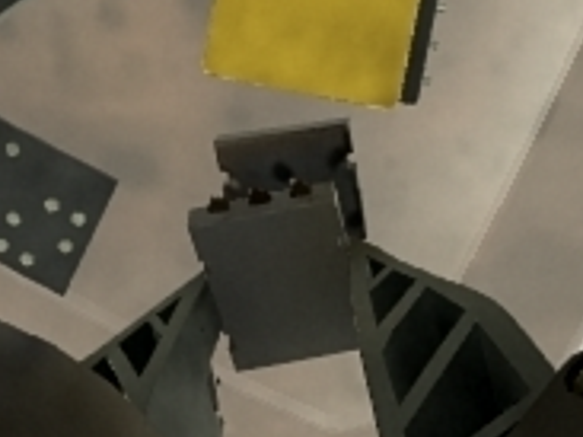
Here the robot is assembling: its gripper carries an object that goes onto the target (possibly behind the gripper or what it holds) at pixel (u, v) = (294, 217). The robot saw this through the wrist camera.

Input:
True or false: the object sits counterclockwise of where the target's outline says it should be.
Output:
True.

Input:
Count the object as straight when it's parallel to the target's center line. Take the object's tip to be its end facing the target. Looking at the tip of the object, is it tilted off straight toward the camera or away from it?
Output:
Toward

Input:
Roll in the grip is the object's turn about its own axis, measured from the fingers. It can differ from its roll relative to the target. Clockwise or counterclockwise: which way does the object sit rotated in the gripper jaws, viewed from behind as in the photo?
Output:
Clockwise

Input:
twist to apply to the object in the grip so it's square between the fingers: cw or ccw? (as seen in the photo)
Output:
ccw

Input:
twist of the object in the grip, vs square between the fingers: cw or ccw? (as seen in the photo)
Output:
cw

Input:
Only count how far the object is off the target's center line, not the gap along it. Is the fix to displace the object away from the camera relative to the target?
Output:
No

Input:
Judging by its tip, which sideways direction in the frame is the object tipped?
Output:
Left

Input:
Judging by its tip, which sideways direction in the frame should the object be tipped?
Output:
Right

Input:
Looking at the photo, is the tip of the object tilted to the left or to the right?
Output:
To the left.
